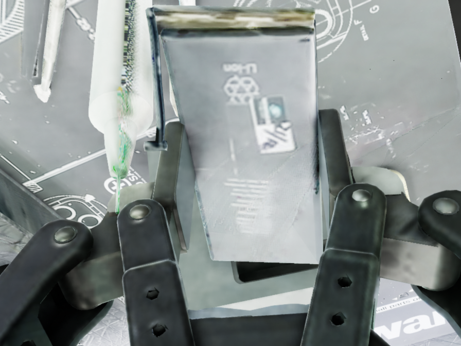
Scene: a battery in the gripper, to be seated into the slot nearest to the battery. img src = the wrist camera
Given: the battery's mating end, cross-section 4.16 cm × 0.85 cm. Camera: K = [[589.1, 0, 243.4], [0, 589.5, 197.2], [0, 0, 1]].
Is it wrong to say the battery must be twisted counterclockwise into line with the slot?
No

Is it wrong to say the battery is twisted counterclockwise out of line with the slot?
Yes

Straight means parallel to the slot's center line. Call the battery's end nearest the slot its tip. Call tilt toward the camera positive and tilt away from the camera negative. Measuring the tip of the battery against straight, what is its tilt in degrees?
+8°

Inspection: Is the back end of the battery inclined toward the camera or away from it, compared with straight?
The back end is inclined 8° away from the camera.

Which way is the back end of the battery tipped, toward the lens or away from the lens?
Away from the lens

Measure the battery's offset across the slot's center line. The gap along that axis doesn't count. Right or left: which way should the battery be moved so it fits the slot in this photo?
right

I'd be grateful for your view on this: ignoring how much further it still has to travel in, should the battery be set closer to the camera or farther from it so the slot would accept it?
farther

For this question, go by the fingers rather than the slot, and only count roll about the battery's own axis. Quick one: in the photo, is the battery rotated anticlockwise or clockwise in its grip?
It's rotated clockwise in its grip.

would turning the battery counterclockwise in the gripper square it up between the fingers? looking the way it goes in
yes

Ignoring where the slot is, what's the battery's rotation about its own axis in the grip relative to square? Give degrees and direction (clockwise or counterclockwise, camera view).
6° clockwise
